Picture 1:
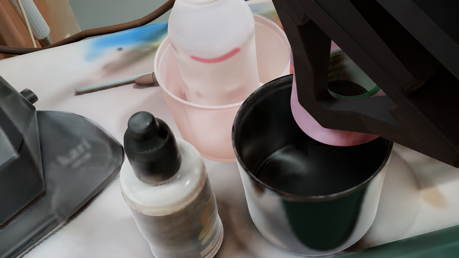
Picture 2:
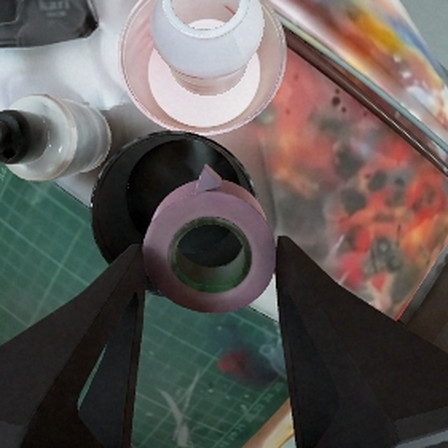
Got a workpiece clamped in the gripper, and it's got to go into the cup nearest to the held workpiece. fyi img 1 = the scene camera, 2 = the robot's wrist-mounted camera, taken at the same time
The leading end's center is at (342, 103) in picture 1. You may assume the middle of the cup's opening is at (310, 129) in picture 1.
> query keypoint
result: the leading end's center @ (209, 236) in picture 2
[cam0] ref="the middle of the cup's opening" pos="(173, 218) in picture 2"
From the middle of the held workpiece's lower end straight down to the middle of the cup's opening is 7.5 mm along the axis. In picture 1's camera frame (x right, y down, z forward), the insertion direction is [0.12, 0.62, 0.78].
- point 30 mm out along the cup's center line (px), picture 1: (310, 78)
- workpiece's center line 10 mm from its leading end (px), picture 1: (345, 87)
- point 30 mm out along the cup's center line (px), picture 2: (162, 238)
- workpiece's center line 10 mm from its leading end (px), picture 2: (209, 246)
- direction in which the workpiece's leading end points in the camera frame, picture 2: [-0.03, -0.09, 1.00]
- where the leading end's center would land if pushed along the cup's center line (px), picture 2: (209, 231)
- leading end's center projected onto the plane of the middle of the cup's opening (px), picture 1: (342, 115)
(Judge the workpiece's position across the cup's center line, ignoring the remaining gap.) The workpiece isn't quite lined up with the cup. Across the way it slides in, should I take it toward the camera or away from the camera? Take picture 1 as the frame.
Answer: toward
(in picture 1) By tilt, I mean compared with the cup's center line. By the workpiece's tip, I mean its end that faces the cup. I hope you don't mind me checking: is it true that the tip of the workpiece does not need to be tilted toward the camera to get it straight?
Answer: No
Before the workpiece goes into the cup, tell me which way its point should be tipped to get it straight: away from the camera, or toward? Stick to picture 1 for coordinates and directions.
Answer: Toward
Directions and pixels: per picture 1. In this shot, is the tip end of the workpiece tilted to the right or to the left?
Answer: It's tilted to the left.
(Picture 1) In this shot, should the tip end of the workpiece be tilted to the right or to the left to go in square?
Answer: It should be tilted to the right.
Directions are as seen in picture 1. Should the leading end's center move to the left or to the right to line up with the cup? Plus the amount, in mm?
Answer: left, 12.3 mm
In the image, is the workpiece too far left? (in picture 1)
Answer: No
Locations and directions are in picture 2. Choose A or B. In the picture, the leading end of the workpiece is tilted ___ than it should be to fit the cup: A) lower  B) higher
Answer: B
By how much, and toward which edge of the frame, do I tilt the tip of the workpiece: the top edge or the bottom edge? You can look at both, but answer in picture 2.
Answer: 4° toward the bottom edge
